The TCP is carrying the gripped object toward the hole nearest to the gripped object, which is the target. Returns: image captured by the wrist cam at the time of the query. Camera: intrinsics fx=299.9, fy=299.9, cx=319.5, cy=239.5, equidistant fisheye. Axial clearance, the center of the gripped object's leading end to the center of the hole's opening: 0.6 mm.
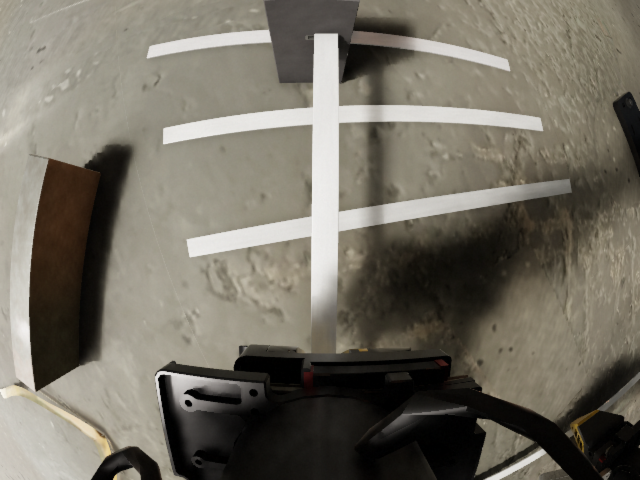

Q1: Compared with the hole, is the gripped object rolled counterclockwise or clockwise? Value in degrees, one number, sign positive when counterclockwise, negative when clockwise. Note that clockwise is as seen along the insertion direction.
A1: +3.9

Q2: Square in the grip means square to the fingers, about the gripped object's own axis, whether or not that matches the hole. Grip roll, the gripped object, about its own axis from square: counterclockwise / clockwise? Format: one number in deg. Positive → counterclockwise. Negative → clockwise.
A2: +1.8

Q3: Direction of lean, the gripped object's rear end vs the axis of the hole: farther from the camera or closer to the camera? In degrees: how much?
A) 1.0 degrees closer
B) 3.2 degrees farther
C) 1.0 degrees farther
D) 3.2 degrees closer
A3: B

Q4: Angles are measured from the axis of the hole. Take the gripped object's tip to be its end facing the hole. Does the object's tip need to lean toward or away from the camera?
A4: It needs to lean away from the camera.

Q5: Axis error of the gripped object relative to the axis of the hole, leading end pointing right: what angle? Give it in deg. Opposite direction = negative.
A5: +0.5

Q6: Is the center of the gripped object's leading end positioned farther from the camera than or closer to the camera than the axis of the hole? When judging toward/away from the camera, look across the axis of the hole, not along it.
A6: closer

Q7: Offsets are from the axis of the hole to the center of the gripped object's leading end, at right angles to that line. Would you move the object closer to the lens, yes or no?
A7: No

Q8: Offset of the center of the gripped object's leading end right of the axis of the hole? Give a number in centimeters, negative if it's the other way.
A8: +0.28
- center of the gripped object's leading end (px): (326,34)
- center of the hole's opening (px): (321,37)
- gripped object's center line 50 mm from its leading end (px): (325,107)
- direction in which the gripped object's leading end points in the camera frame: [0.01, -1.00, -0.08]
